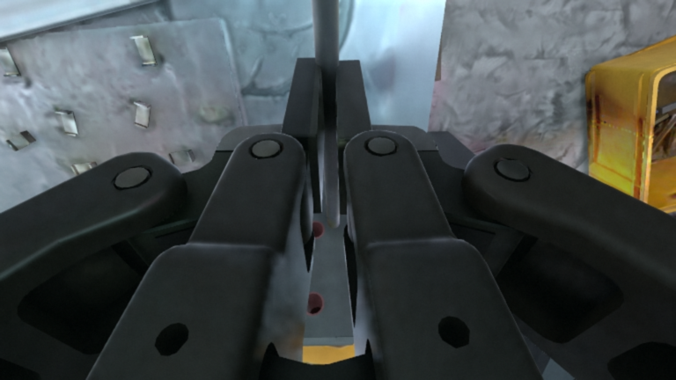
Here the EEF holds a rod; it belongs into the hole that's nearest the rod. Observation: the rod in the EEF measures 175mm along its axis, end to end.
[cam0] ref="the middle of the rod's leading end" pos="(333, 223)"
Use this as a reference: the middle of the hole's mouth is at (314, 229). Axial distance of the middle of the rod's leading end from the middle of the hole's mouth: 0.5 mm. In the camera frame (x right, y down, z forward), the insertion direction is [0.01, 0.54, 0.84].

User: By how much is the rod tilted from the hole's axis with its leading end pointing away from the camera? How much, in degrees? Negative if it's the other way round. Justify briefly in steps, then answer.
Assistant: Leading end at (333, 223)
50 mm back along its center line: (331, 159)
If it were straight, that would be at (330, 161)
The difference has a component of 1.5 px away from the camera
At about 2.16 px/mm, that's 1.5 / 2.16 = 0.7 mm
Its tail end leans asin(0.7 / 50) = 1° that way, so its leading end points towards the camera
=> -1

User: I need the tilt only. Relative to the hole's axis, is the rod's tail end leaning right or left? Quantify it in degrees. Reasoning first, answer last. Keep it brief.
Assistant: Leading end at (333, 223)
50 mm back along its center line: (331, 159)
If it were straight, that would be at (330, 161)
The difference has a component of 0.9 px right
At about 2.75 px/mm, that's 0.9 / 2.75 = 0.3 mm
Its tail end leans asin(0.3 / 50) = 0° that way
=> 0°

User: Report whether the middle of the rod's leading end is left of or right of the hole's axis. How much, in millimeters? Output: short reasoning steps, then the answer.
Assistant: Leading end at (333, 223), hole at (314, 229)
Gap along the axis ≈ 0.5 mm
Pushed straight in, it lands at (333, 223)
Its miss has a component of 19.2 px right
Scale that way ≈ 2.0 px/mm
Offset = 19.2 / 2.0 = 9.6 mm
=> Right, 9.6 mm
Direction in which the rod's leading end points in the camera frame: [0.01, 0.56, 0.83]
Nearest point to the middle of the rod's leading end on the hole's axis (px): (314, 229)
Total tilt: 1°
